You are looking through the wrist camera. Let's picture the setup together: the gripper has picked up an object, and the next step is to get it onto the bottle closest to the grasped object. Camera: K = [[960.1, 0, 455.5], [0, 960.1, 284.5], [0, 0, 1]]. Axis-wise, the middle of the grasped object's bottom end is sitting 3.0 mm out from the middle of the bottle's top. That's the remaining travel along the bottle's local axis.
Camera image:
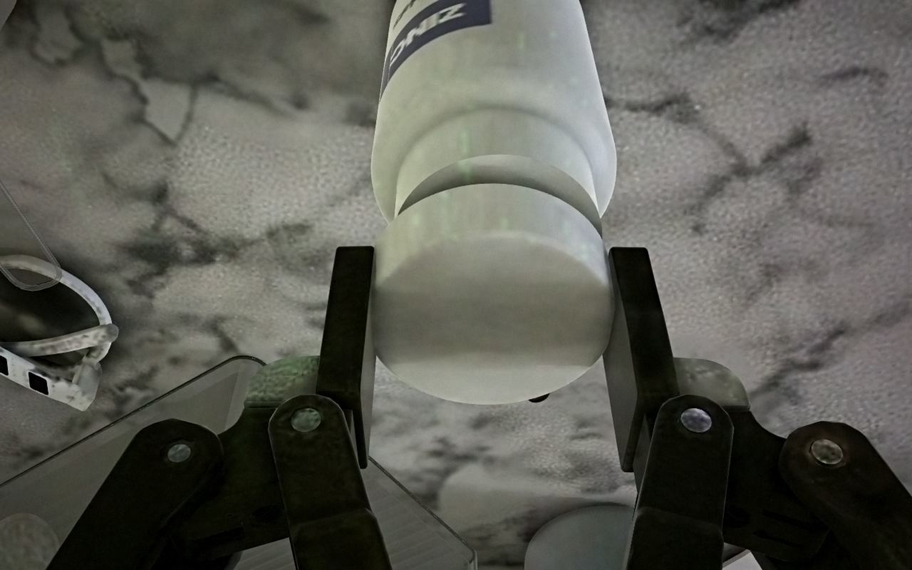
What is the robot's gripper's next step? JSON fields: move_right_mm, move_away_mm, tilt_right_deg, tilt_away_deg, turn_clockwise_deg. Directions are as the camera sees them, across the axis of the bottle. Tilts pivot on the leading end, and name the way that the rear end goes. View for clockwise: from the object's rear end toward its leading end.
{"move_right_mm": 2.1, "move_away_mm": -5.8, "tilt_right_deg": 0, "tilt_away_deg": -4, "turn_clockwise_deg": 0}
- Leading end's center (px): [488, 277]
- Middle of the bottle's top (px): [497, 244]
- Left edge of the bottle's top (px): [393, 249]
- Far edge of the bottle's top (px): [501, 322]
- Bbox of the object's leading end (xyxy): [368, 182, 608, 357]
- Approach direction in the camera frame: [0.00, -0.63, 0.77]
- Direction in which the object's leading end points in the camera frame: [-0.01, -0.69, 0.72]
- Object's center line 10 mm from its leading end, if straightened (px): [489, 311]
